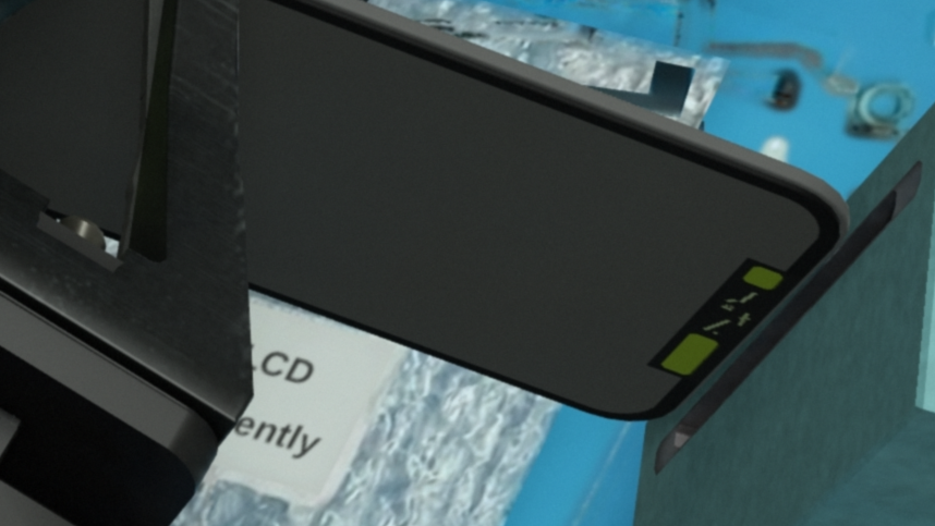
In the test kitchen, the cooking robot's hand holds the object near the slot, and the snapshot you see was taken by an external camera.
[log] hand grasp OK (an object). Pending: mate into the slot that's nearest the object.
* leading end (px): (759, 323)
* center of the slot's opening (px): (779, 327)
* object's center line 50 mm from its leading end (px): (394, 187)
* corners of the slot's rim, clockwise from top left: (897, 185), (894, 216), (673, 455), (676, 427)
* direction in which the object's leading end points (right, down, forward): [0.92, 0.34, 0.21]
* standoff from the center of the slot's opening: 2.6 mm
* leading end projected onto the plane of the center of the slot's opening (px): (778, 329)
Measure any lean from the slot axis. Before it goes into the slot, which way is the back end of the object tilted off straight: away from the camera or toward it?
The back end is tilted 2° away from the camera.
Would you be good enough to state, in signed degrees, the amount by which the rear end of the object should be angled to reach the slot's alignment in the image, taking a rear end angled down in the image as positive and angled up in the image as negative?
+4°
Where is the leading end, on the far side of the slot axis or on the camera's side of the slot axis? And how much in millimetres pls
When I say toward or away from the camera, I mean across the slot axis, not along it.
far side, 0.2 mm
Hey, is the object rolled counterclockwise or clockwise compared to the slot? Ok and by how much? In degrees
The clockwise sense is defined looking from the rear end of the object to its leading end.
clockwise, 1°
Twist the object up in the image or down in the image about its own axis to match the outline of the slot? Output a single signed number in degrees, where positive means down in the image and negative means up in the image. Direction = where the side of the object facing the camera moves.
-1
